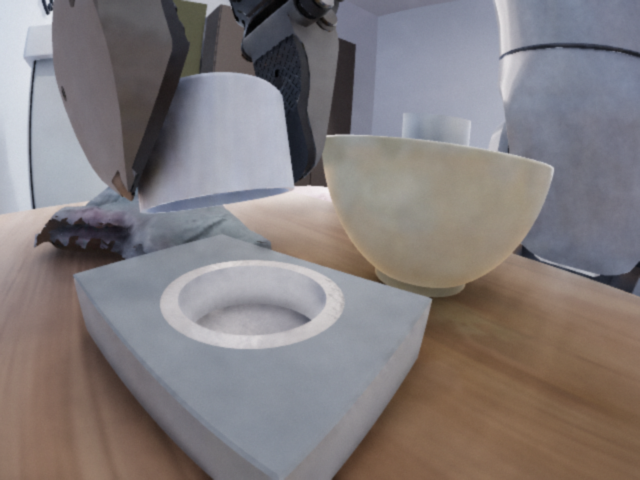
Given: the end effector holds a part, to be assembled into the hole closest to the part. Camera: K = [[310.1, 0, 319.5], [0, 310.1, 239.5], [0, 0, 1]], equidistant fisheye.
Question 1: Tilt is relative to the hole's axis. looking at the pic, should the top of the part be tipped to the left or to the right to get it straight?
right

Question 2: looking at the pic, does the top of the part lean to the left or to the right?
left

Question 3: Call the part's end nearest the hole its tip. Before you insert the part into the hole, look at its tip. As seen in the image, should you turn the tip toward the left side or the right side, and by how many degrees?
The left side, 8 degrees

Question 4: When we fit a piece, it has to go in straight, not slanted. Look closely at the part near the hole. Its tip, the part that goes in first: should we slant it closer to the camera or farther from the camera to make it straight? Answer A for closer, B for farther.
B

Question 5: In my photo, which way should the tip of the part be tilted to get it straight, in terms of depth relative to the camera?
Away from the camera

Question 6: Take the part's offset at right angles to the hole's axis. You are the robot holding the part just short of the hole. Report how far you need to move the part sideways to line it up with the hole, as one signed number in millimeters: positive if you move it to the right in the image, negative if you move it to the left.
+8.3 mm

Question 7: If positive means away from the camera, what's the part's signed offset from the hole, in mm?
-3.7 mm
